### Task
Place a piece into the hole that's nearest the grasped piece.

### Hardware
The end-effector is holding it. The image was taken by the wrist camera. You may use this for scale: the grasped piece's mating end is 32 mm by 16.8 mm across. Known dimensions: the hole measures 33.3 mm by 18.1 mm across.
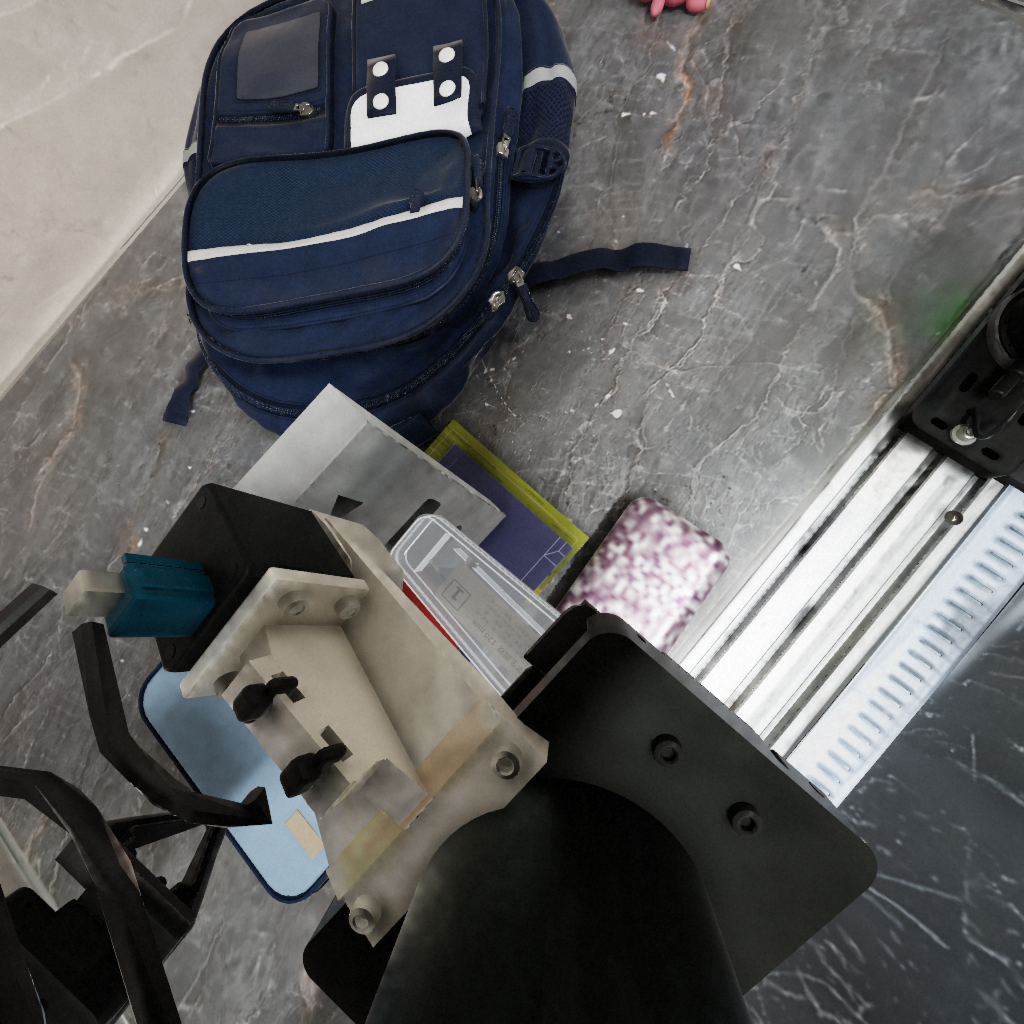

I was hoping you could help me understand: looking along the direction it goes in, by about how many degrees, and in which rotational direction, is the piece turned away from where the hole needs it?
7° counterclockwise

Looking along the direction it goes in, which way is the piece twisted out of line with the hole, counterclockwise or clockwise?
It's twisted 7° counterclockwise out of line.

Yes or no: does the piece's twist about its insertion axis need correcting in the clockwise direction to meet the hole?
Yes

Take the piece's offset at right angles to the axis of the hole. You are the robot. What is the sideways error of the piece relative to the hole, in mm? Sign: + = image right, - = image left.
-2.7 mm

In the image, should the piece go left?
No

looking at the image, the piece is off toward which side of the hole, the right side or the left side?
the left side
